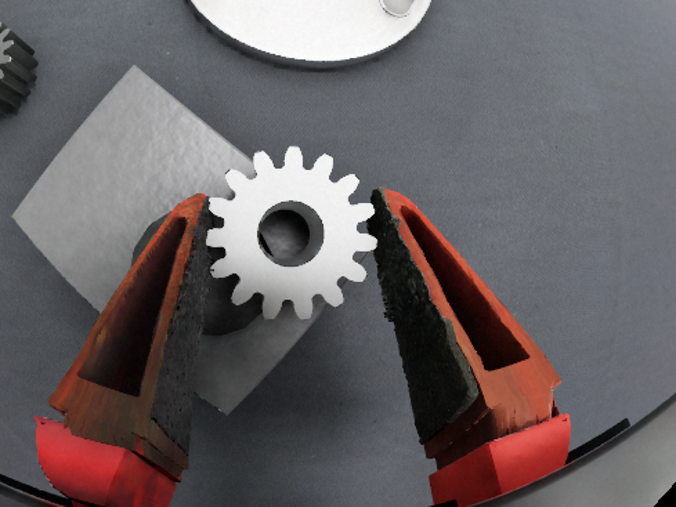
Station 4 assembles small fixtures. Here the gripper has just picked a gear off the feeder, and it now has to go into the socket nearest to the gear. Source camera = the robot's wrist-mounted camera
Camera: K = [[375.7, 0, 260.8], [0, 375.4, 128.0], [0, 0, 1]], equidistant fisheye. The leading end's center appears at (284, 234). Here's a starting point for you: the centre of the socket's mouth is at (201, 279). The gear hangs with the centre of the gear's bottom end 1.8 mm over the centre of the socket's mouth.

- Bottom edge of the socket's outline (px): (202, 349)
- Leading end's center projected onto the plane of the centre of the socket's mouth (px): (284, 234)
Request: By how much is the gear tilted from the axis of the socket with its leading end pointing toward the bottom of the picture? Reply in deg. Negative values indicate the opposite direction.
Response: 2
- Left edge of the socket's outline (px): (129, 274)
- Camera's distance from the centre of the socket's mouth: 11.8 cm
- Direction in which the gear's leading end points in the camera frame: [0.00, 0.28, 0.96]
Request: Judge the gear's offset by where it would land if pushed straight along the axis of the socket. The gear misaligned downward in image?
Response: No
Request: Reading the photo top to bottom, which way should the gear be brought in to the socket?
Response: Toward the bottom
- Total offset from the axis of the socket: 28.8 mm
